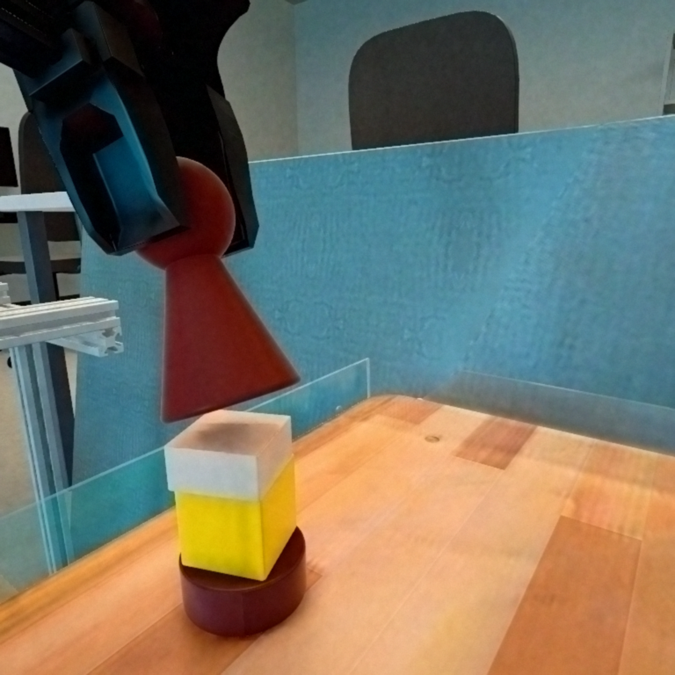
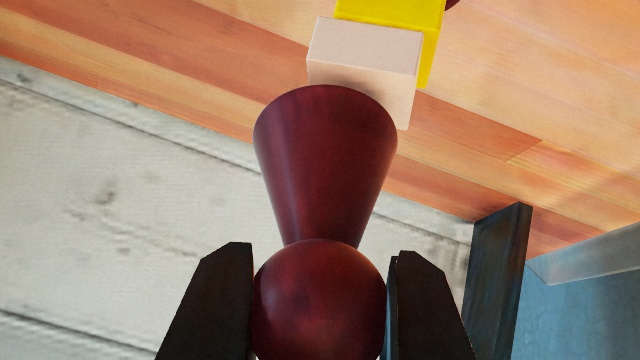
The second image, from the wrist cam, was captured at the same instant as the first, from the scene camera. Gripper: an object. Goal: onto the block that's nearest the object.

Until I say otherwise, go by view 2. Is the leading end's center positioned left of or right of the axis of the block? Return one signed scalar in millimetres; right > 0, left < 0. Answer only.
-6.5

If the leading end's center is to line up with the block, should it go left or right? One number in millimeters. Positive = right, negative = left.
6.5

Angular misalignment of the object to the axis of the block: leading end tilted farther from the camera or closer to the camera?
farther

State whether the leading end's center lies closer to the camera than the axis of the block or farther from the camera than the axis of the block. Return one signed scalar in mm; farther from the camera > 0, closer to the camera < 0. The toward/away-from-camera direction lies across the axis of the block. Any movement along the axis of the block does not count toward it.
6.1

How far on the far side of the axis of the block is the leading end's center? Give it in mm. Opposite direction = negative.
6.1

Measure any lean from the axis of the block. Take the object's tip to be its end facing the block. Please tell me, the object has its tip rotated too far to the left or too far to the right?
Too far to the left.

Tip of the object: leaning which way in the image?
Left
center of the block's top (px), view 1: x=231, y=429
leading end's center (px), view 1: x=234, y=403
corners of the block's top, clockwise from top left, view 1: x=161, y=446, x=210, y=408, x=292, y=415, x=257, y=456
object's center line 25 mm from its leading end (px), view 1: x=209, y=317
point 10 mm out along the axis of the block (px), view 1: x=229, y=398
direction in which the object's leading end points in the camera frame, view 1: [0.29, 0.96, -0.04]
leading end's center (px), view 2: x=325, y=139
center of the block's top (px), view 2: x=359, y=97
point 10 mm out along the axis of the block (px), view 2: x=352, y=129
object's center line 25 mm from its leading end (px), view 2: x=322, y=208
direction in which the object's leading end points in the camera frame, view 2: [0.03, -0.72, 0.69]
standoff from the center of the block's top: 11.6 mm
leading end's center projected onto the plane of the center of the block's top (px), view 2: x=334, y=103
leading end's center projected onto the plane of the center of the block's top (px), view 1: x=237, y=441

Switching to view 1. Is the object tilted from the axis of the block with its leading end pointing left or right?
right

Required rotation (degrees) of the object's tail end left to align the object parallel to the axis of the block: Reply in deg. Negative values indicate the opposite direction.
-12
